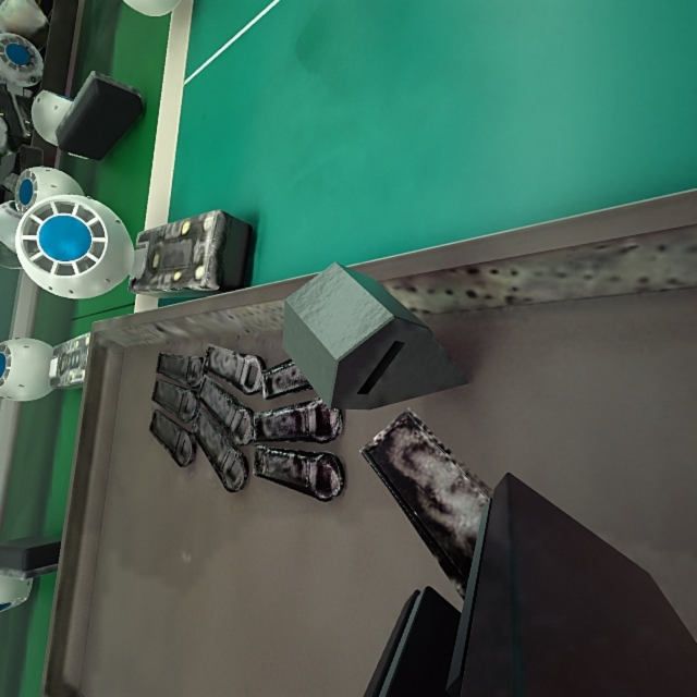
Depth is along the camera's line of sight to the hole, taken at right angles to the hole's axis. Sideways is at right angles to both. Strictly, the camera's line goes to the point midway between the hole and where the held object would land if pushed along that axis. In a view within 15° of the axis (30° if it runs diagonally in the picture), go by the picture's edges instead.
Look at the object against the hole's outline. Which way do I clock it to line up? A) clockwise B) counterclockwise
B
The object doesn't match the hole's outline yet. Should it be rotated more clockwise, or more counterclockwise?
It should be rotated more counterclockwise.
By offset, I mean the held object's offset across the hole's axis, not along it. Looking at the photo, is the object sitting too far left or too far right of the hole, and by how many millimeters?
Too far left, 8.5 mm
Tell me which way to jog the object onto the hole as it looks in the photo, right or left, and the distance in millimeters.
Right, 8.5 millimeters
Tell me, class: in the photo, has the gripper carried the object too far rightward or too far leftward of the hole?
It has carried it too far leftward.
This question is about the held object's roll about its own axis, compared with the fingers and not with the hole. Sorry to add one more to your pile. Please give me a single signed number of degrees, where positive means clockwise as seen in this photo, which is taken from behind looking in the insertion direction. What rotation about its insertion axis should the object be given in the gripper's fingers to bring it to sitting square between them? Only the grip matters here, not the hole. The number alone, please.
-23.0
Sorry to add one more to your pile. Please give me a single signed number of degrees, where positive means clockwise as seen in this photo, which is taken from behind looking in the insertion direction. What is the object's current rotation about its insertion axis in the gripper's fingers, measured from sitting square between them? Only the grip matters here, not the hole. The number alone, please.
23.0
